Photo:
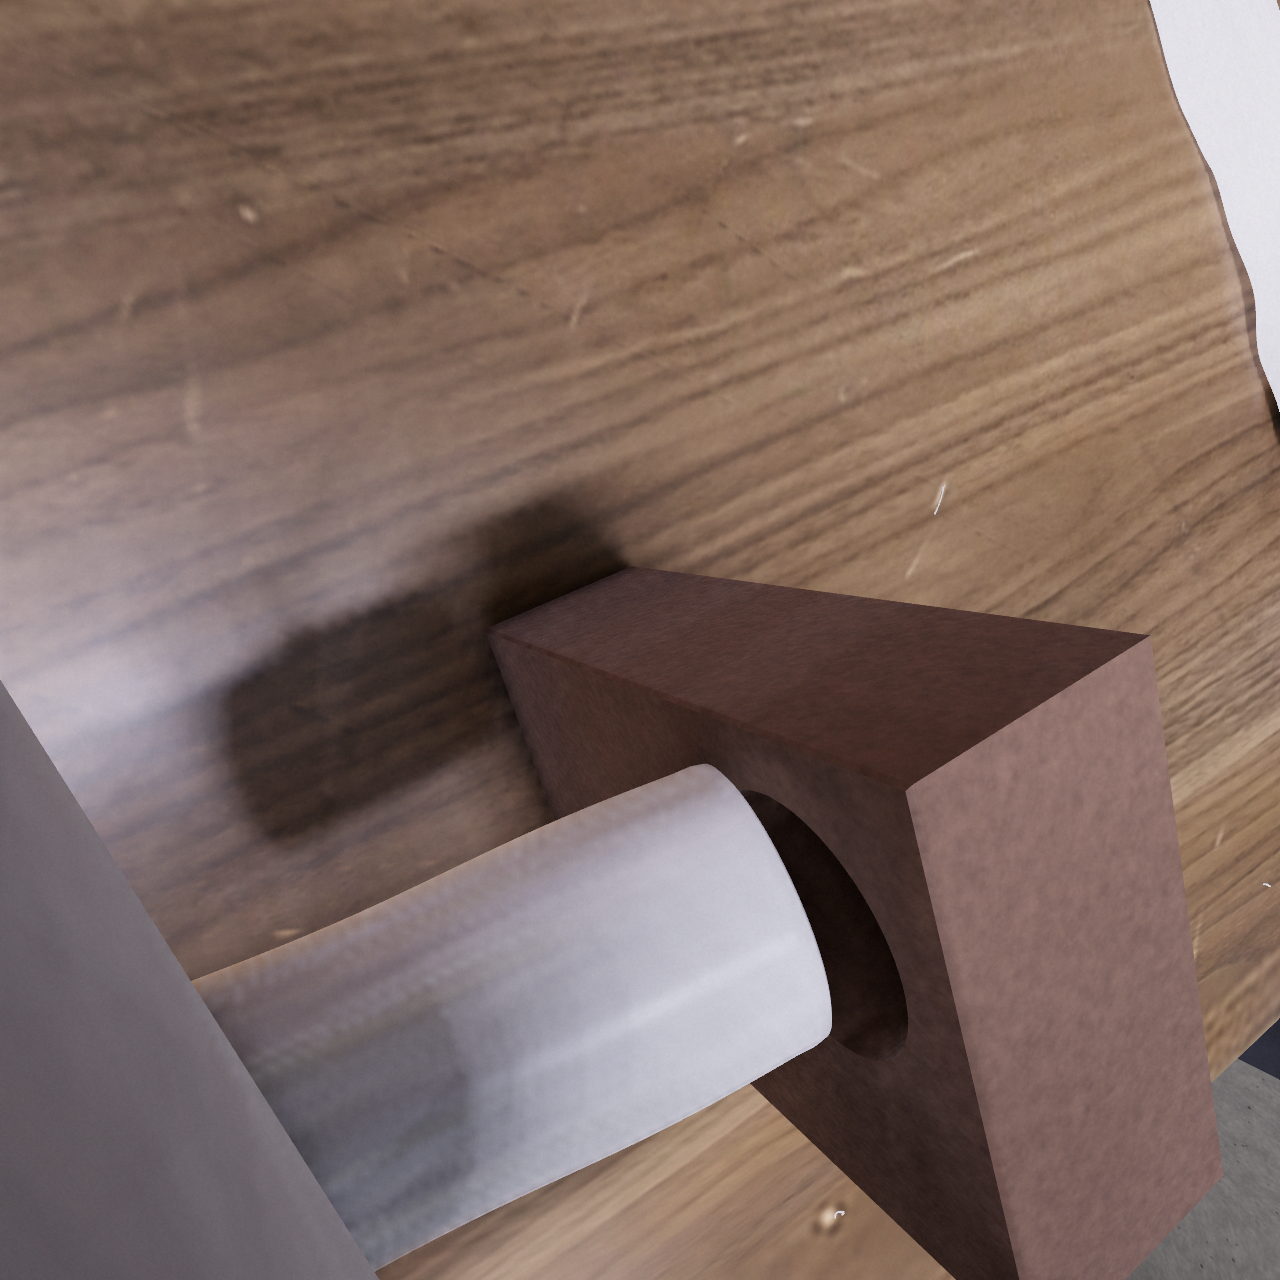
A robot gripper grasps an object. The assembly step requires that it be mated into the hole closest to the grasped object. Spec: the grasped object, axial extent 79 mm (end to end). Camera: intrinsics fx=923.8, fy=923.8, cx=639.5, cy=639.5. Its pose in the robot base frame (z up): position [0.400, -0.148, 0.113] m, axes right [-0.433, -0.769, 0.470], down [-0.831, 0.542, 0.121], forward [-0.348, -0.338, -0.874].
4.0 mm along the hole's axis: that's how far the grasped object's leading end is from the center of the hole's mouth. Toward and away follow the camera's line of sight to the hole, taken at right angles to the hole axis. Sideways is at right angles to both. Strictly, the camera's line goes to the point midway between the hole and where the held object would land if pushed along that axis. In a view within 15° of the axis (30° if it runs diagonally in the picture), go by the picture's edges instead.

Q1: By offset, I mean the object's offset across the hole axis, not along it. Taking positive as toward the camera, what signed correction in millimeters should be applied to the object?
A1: -4.2 mm
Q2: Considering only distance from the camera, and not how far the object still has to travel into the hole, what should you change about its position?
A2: Move it farther from the camera
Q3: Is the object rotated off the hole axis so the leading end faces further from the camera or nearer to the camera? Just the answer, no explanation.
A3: nearer
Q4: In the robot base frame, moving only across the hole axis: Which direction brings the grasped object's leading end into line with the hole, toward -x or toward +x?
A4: -x
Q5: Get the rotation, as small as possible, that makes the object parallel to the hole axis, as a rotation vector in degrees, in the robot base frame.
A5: [11, -2, 0]
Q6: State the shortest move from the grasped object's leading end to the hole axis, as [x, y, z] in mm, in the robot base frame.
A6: [-6.2, 1.1, -0.4]
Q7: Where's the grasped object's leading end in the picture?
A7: (762, 895)
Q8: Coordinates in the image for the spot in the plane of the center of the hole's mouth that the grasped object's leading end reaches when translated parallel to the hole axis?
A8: (791, 877)
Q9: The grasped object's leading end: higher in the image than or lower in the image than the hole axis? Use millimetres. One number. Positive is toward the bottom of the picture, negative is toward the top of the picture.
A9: -4.7
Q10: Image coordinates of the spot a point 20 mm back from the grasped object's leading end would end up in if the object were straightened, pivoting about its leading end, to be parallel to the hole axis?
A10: (600, 998)
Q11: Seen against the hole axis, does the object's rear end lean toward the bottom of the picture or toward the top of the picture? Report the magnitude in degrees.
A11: up, 7°
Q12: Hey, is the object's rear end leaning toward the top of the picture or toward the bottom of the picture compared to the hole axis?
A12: up
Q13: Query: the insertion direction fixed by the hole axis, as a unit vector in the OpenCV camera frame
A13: [0.83, -0.39, 0.39]
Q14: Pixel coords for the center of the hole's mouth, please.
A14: (803, 924)
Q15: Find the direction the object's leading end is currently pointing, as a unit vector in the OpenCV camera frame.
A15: [0.91, -0.36, 0.21]
